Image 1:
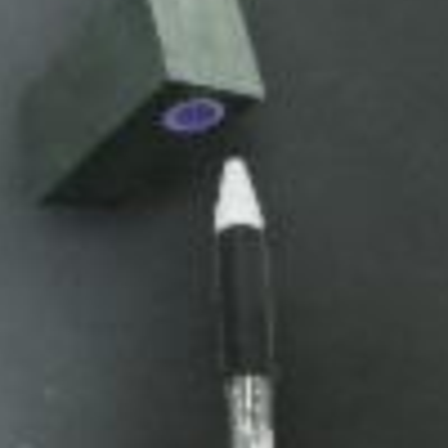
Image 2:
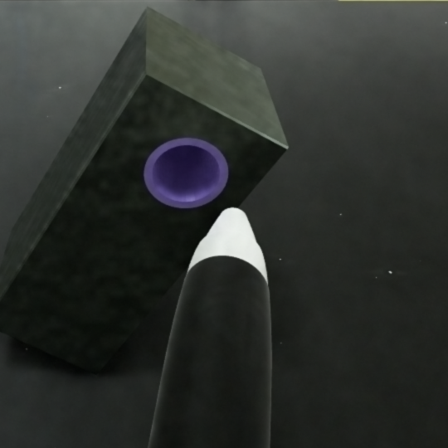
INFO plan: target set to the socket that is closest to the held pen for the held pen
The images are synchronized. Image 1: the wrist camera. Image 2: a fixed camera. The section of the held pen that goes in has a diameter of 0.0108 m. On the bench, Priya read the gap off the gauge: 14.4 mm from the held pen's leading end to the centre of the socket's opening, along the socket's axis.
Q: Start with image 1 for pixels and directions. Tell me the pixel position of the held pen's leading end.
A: (234, 163)
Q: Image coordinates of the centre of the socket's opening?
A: (193, 115)
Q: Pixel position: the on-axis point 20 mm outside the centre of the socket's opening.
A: (211, 190)
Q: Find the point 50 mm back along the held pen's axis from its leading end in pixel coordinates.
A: (248, 367)
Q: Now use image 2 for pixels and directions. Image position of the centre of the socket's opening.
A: (185, 174)
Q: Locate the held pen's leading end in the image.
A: (233, 218)
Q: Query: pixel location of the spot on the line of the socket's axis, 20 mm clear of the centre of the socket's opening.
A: (191, 246)
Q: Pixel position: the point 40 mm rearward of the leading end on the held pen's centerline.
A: (211, 416)
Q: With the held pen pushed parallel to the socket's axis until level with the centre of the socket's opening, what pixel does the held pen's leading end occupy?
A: (224, 168)
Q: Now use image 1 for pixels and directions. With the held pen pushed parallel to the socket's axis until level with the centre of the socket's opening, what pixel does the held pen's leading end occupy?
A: (220, 110)
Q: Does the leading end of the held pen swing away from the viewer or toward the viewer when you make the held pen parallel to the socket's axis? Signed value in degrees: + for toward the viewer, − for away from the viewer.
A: 8
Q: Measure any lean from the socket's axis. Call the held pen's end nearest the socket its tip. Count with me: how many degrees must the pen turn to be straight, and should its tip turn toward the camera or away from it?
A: 8 degrees, toward the camera.
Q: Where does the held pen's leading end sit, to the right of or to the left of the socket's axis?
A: right
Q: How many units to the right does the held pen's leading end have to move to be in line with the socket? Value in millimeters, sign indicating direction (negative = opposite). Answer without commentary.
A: -6.5
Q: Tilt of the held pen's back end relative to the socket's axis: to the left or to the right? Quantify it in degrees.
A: left, 8 deg
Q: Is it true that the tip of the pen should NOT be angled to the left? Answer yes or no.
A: no
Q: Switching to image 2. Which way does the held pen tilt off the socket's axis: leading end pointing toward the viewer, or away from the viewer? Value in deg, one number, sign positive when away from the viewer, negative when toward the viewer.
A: 8
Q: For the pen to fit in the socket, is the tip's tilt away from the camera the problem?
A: Yes
